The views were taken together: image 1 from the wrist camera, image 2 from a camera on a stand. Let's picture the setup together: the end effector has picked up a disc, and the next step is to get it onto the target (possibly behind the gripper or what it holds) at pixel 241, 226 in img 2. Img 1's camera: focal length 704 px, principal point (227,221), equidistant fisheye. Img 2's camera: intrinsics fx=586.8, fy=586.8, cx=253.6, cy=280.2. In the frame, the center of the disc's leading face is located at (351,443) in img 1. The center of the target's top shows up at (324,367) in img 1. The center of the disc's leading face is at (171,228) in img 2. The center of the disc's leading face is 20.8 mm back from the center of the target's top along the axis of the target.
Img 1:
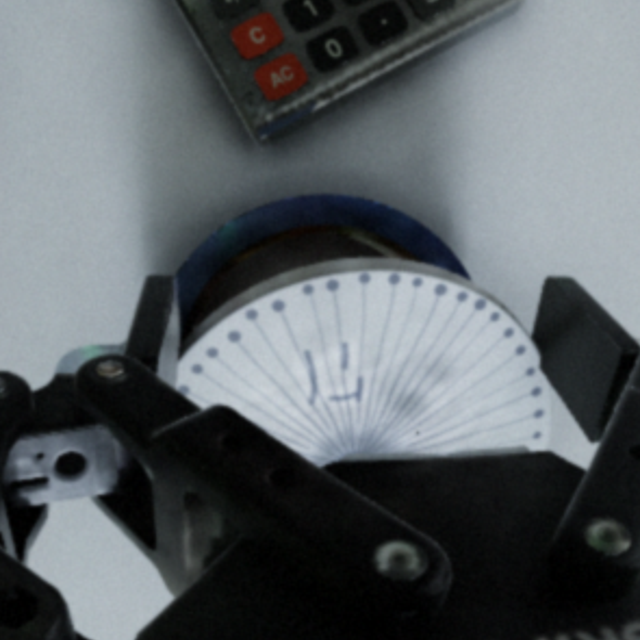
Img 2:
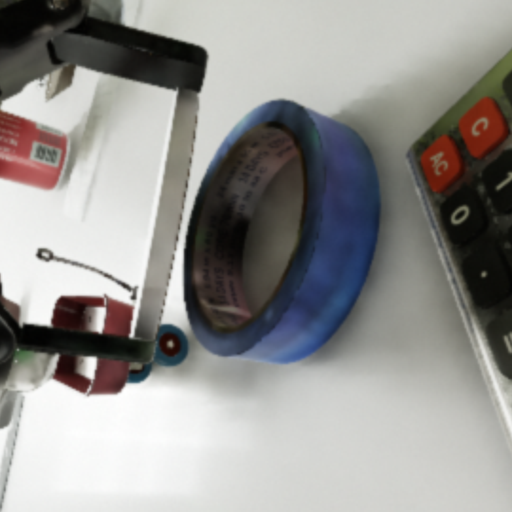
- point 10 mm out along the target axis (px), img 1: (329,374)
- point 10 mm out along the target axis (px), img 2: (218,219)
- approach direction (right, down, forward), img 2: [0.83, 0.20, 0.52]
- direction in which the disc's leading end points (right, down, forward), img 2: [0.96, 0.18, 0.20]
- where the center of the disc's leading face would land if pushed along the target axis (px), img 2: (219,241)
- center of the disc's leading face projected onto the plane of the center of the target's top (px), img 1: (338,421)

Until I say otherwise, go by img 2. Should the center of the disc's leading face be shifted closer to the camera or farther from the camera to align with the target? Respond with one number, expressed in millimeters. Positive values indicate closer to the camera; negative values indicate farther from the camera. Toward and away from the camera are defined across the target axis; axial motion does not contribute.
14.2

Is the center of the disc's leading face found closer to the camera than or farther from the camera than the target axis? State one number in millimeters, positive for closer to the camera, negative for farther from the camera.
-14.2

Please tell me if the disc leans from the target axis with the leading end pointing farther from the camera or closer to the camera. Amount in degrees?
19.6 degrees closer

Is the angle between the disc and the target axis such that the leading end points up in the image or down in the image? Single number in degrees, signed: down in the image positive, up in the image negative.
-4.6

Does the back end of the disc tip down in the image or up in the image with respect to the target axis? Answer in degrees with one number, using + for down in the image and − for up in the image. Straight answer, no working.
4.6

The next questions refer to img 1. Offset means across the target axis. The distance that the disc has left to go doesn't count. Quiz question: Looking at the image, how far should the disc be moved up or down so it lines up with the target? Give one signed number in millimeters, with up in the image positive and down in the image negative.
+15.6 mm

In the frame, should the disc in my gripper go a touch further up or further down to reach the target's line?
up
